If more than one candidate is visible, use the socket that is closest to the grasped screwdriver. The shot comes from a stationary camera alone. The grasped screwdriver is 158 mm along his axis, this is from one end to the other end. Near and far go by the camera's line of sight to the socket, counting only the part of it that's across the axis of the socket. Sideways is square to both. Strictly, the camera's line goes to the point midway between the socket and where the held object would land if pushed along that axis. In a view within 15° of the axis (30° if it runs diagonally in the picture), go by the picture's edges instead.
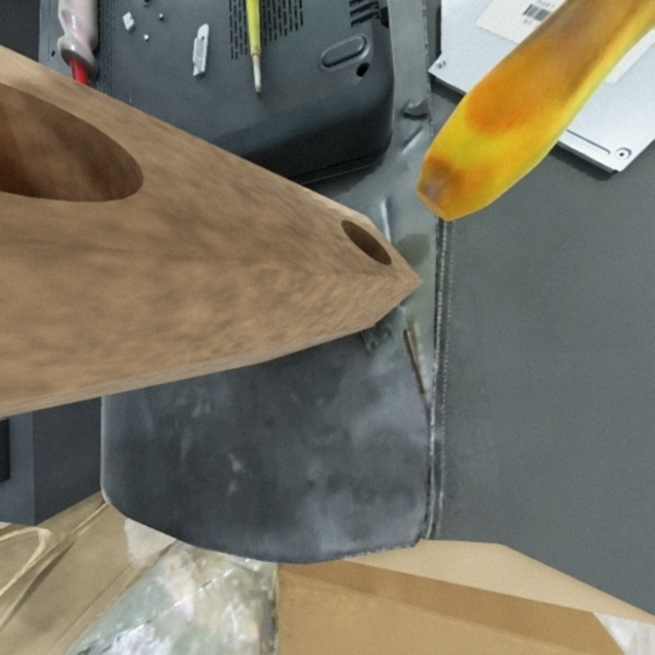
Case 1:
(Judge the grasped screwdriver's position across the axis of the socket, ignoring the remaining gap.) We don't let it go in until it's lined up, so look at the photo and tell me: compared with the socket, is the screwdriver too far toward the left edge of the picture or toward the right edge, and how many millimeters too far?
Toward the right edge, 8 mm
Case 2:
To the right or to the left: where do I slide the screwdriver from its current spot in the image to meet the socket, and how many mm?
To the left, 8 mm
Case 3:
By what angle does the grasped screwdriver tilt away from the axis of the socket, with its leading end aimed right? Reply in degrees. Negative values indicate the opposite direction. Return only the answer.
-2
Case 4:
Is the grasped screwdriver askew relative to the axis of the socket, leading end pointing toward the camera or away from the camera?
toward
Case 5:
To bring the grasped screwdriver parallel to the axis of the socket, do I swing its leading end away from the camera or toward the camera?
away
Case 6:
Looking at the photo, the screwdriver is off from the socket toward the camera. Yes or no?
Yes
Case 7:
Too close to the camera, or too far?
Too close.
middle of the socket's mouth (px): [367, 242]
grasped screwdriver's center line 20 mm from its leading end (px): [511, 120]
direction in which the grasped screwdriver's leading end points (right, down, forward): [-0.61, 0.62, 0.50]
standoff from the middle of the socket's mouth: 0.020 m
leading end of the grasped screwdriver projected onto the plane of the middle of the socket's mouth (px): [378, 264]
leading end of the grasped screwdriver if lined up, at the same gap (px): [411, 186]
